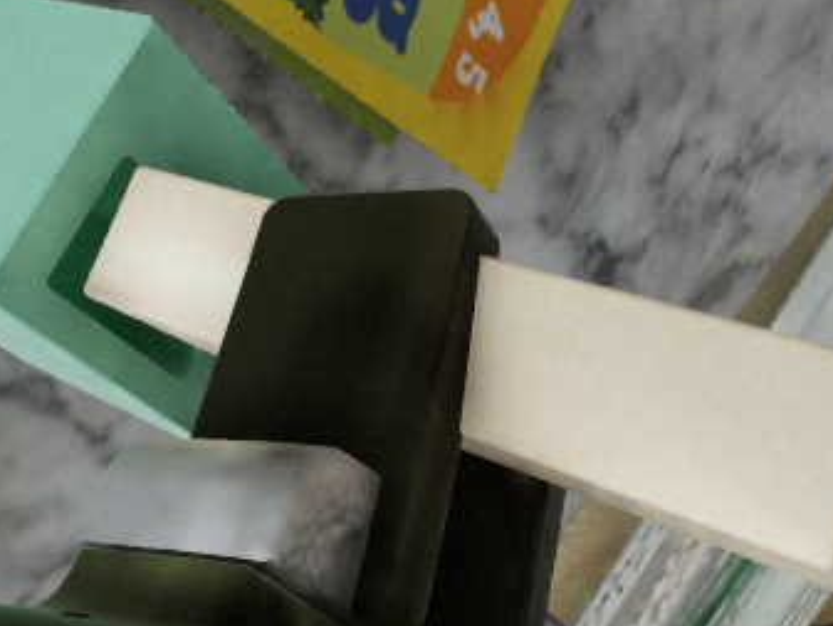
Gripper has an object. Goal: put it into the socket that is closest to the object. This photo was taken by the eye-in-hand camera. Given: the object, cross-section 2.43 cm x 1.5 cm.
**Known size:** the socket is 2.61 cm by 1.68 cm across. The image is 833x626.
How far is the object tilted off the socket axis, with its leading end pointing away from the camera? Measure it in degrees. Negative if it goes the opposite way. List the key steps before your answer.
If it were straight, the object would be seen about 45° from end-on
It's seen about 47° from end-on
Its rear end leans 47 - 45 = 2° away from the camera, so its leading end points toward the camera
=> -2
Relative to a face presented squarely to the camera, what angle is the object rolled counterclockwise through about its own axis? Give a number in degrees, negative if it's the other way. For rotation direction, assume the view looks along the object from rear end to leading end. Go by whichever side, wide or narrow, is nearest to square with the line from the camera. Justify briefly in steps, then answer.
Across its leading end, its midline runs from (151, 326) to (204, 205)
Square to the camera, that would run from (157, 328) to (198, 202)
So it's rolled about 7° clockwise
=> -7
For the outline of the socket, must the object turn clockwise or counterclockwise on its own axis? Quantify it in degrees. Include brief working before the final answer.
Across its leading end, its midline runs from (151, 326) to (204, 205)
Matched to the socket, that would run from (145, 322) to (209, 210)
So it's rolled about 9° counterclockwise
=> clockwise, 9°
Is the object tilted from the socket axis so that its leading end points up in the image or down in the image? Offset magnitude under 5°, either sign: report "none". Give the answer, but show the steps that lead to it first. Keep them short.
Leading end at (178, 265)
50 mm back along its center line: (570, 393)
If it were straight, that would be at (561, 402)
The difference has a component of 11.0 px up in the image
At about 11.3 px/mm, that's 11.0 / 11.3 = 1.0 mm
Its rear end leans asin(1.0 / 50) = 1° that way, so its leading end points down in the image
=> none
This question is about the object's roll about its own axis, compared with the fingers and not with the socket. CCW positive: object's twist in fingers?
+11°
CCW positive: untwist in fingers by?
-11°
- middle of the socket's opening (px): (155, 274)
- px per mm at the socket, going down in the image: 8.7
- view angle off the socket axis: 44°
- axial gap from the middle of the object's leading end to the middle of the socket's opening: 2.8 mm
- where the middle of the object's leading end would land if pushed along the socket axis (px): (161, 259)
